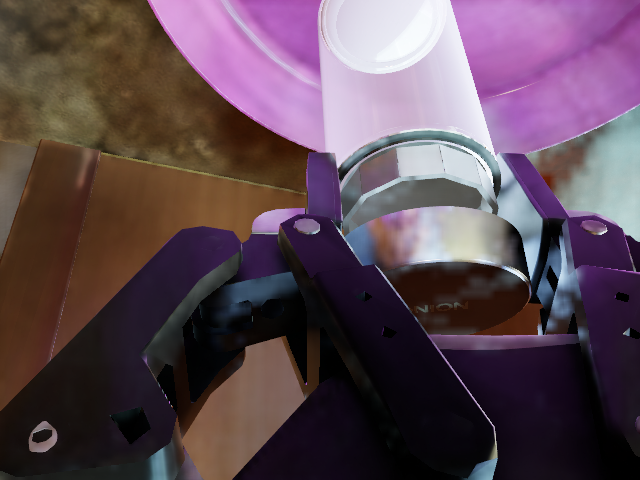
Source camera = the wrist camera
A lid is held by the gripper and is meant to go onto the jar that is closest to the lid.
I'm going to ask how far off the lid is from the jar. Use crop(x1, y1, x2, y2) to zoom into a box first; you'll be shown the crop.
crop(300, 110, 600, 410)
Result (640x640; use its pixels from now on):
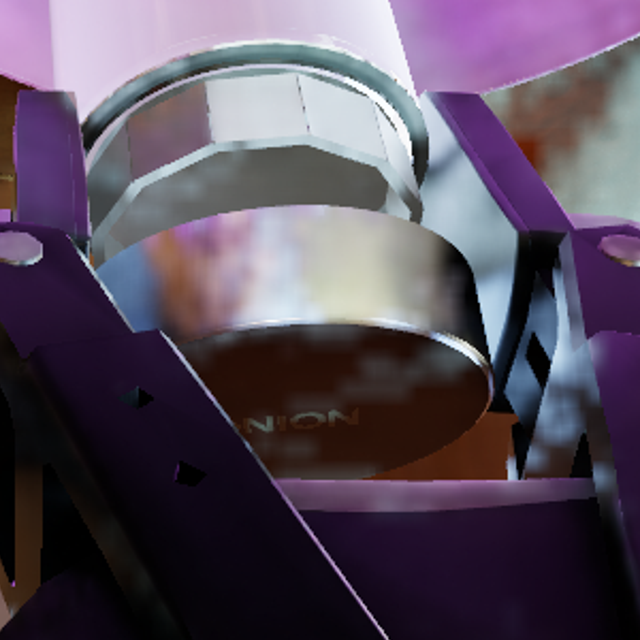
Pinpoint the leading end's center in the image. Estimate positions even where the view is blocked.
(267, 313)
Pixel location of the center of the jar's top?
(256, 250)
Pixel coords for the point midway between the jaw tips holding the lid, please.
(230, 164)
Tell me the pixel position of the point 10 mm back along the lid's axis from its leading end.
(277, 397)
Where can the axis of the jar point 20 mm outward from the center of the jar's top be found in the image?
(281, 400)
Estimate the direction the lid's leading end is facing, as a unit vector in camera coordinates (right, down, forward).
[-0.02, -0.86, 0.50]
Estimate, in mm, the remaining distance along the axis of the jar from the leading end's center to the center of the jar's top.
9.1 mm
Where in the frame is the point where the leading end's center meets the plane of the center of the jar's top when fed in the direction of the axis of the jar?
(256, 248)
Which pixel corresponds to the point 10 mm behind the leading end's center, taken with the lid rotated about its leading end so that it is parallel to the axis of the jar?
(281, 390)
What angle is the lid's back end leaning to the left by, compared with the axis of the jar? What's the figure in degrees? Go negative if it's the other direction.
3
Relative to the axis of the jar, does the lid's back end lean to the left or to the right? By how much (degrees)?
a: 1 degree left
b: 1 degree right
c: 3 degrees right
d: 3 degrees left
d
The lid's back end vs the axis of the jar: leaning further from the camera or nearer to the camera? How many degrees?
further, 7 degrees
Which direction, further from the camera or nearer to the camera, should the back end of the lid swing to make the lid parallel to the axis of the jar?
nearer
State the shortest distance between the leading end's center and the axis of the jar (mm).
0.3 mm
